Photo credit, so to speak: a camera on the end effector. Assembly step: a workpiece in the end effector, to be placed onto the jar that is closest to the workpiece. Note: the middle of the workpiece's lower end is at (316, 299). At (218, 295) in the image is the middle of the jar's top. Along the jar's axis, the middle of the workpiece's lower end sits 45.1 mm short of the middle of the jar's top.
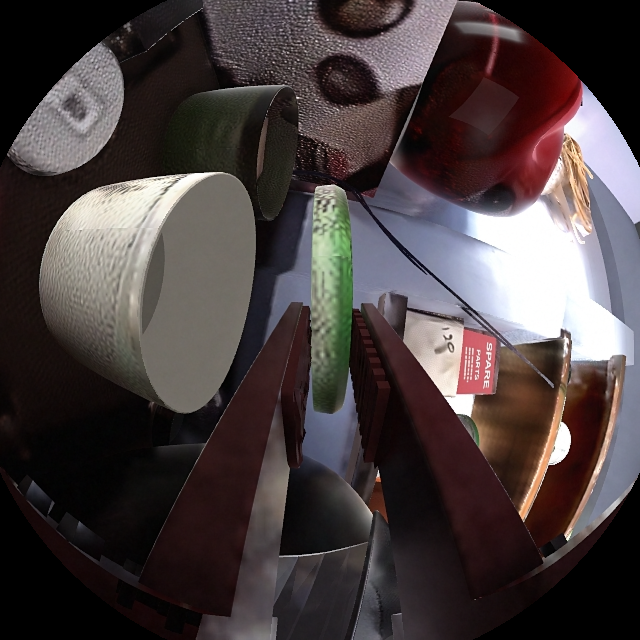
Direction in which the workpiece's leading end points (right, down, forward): [-1.00, -0.01, 0.01]
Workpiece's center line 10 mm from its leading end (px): (334, 299)

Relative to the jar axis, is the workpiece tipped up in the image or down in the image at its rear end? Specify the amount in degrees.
10.5 degrees up

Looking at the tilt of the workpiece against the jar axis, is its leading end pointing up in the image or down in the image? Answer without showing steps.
Down

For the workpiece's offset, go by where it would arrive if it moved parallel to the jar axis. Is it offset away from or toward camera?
Away

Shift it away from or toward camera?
Toward
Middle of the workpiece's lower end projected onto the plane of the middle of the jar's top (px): (238, 284)

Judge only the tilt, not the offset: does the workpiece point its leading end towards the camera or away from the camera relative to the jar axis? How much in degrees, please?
1.0 degrees away

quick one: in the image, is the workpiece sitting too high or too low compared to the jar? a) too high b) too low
a

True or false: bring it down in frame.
True
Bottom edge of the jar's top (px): (205, 405)
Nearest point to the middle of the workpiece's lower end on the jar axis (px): (312, 313)
